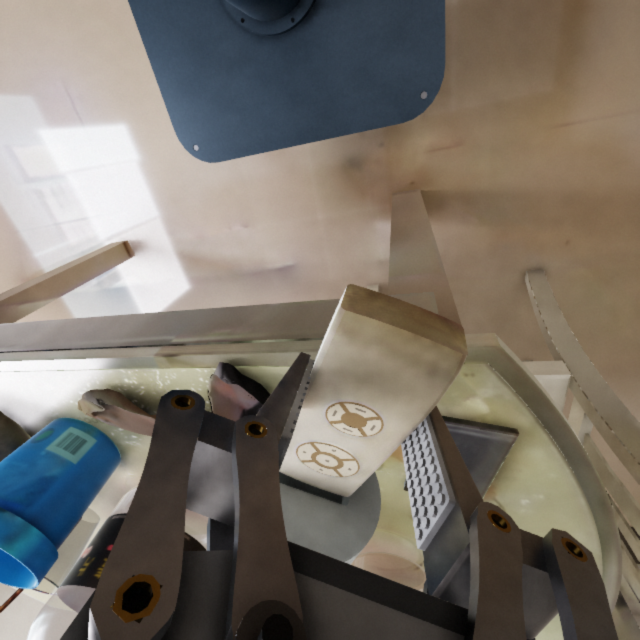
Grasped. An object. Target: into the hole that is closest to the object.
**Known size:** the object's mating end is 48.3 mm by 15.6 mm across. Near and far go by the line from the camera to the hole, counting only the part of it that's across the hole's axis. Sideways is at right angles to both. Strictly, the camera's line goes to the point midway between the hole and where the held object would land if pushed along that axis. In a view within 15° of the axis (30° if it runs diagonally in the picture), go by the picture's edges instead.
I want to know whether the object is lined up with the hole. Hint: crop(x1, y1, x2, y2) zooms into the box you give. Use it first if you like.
crop(130, 180, 500, 550)
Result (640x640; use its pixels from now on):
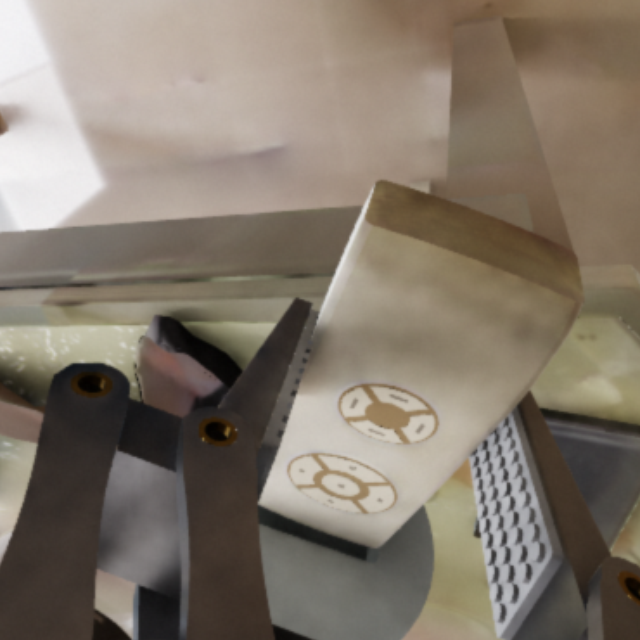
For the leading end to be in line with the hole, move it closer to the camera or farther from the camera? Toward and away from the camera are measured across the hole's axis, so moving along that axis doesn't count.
closer
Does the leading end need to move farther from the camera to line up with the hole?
no
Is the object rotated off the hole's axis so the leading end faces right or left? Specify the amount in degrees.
2.9° left
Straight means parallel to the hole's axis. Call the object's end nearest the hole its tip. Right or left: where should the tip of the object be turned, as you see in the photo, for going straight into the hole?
right
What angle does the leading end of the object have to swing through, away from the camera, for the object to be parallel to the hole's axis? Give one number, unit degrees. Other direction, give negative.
-6.4
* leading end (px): (316, 509)
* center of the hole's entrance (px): (313, 518)
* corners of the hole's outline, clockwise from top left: (254, 476), (382, 520), (377, 565), (240, 517)
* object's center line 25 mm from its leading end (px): (335, 478)
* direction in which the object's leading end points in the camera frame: [-0.26, 0.71, 0.65]
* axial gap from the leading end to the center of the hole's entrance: 0.29 cm
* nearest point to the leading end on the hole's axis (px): (315, 514)
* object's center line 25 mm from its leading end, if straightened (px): (335, 469)
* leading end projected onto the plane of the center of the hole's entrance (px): (314, 514)
